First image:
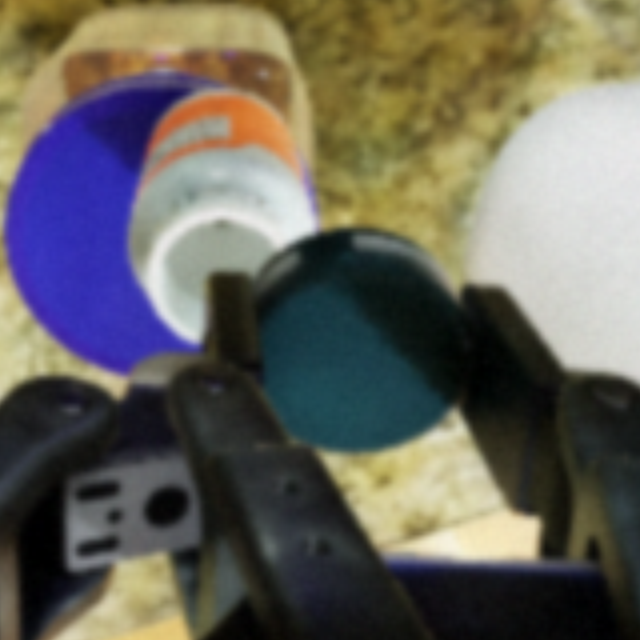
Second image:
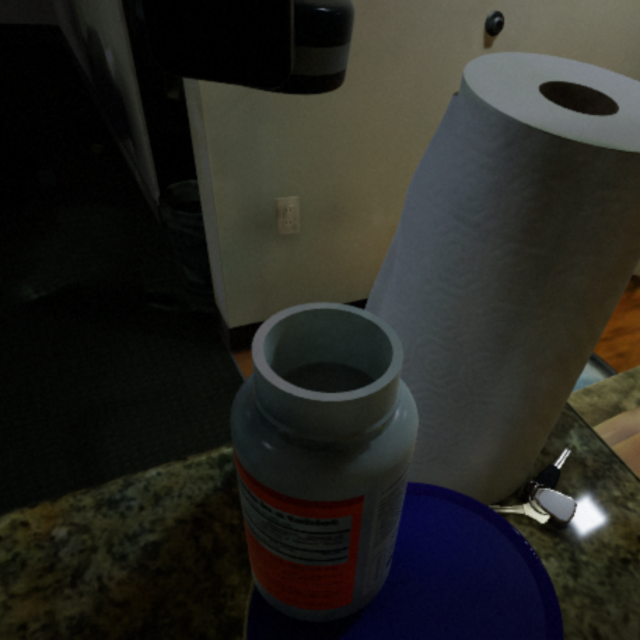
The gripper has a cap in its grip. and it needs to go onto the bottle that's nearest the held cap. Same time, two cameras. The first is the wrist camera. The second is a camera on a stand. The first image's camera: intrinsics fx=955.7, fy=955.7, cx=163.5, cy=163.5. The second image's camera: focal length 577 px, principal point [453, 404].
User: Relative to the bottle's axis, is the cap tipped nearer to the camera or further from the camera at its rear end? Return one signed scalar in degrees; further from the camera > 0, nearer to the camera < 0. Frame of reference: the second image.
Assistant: 1
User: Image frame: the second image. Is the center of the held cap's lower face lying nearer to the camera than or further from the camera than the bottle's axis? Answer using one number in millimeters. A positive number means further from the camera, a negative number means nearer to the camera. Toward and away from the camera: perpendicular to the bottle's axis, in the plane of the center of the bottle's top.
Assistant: 23.2
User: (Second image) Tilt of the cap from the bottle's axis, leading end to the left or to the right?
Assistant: left
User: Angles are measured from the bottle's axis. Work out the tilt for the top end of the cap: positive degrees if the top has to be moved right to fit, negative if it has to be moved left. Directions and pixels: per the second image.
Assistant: -8°
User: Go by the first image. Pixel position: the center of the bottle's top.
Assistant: [222, 280]
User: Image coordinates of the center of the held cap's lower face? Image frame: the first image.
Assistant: [348, 320]
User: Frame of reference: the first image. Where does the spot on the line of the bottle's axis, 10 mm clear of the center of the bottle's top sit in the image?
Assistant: [222, 298]
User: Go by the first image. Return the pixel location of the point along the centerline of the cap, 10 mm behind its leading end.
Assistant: [356, 354]
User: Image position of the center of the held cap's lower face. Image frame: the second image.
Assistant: [244, 51]
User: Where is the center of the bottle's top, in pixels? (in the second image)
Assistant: [329, 347]
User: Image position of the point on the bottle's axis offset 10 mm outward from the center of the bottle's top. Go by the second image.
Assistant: [330, 314]
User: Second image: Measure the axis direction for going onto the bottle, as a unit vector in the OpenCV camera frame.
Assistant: [-0.18, 0.68, 0.71]
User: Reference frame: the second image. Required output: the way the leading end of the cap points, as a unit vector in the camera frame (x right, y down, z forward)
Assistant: [-0.30, 0.69, 0.66]
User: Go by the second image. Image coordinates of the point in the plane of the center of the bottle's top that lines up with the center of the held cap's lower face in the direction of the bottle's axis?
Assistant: [261, 288]
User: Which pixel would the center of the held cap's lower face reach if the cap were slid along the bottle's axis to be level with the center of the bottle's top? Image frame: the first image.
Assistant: [318, 213]
